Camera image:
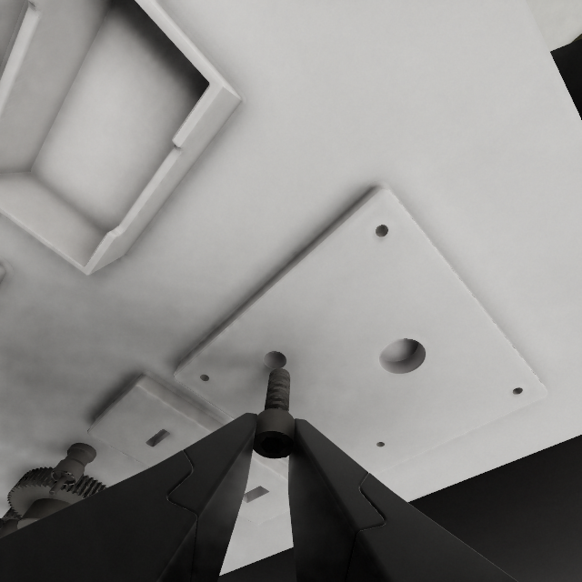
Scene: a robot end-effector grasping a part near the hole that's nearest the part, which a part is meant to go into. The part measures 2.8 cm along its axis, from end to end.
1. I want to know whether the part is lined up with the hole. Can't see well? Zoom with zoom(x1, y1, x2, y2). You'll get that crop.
zoom(210, 330, 340, 460)
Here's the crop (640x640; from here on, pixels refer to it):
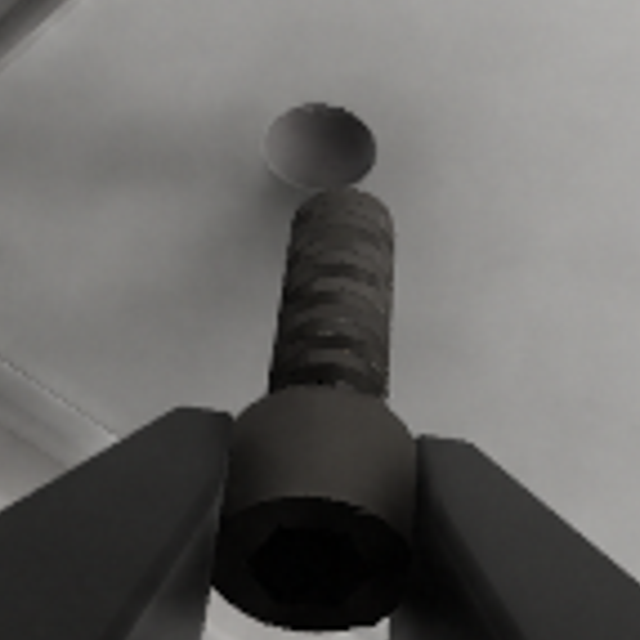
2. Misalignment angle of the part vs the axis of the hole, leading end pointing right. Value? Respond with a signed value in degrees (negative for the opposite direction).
-0.7
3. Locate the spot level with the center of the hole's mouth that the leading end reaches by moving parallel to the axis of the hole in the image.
(349, 178)
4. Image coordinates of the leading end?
(343, 228)
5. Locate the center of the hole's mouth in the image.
(319, 149)
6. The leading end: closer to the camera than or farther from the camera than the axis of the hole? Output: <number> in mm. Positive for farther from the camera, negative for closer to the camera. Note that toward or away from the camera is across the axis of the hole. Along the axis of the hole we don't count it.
3
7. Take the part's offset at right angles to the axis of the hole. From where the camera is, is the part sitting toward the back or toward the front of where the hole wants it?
back
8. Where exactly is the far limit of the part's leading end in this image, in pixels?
(338, 267)
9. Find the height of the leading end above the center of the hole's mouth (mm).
6
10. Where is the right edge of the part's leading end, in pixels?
(396, 234)
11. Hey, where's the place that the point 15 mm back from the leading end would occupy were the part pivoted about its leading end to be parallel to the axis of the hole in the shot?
(324, 389)
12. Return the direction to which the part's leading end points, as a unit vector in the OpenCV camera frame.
[0.03, -0.44, 0.90]
